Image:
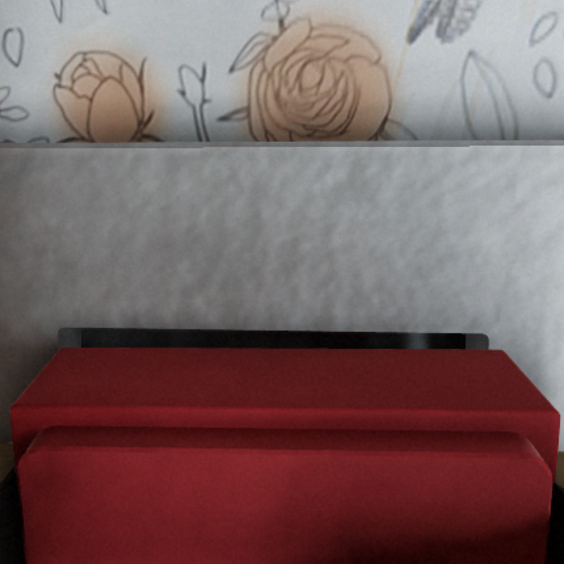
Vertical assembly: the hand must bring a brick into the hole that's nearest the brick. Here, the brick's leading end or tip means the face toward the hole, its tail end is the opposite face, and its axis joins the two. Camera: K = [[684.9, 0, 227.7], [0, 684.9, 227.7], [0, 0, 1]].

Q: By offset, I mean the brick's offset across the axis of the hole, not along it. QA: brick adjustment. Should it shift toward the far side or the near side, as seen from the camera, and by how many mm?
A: Near side, 0.6 mm

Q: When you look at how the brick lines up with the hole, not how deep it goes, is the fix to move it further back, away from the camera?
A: No

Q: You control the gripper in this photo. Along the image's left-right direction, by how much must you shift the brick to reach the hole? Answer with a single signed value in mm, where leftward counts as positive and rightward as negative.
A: +1.5 mm

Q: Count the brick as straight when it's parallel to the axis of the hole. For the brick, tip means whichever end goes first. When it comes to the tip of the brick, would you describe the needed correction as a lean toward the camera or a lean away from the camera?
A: Away
